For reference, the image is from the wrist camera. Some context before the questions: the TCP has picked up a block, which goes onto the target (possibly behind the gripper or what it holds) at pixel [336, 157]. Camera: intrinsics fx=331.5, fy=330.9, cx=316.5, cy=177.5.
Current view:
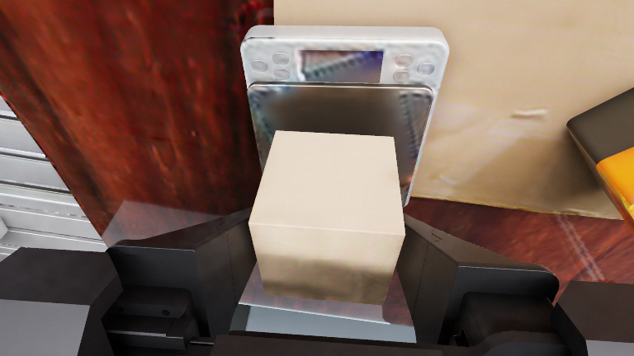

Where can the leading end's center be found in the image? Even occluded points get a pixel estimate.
[332, 175]
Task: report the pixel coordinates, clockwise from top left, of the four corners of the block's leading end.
[275, 129], [393, 136], [378, 212], [283, 206]
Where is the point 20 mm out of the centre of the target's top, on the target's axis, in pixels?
[335, 180]
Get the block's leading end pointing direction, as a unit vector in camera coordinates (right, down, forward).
[0.09, -0.70, 0.71]
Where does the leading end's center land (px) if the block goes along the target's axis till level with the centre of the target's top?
[333, 148]
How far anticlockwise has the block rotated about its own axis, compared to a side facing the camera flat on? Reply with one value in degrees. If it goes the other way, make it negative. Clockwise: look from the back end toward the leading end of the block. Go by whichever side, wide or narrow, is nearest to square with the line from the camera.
2
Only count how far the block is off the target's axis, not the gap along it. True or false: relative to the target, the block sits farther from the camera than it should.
False
